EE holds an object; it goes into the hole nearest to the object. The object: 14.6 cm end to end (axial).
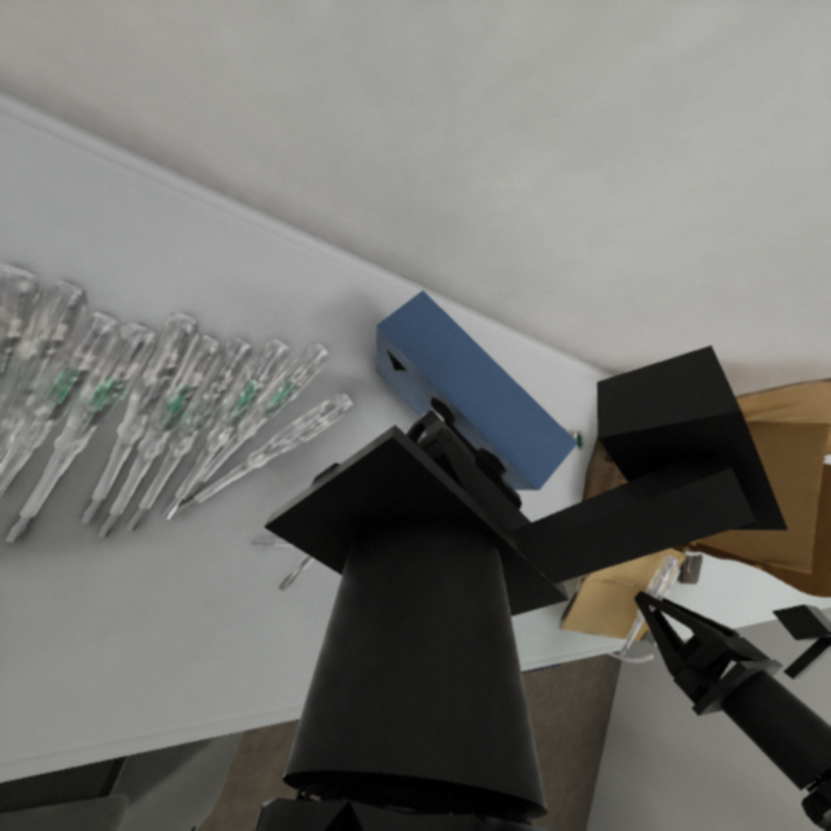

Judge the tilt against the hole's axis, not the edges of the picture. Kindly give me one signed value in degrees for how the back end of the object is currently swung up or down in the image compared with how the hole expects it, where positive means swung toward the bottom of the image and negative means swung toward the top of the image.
+4°

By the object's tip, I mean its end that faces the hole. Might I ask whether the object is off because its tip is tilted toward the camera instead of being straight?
Yes
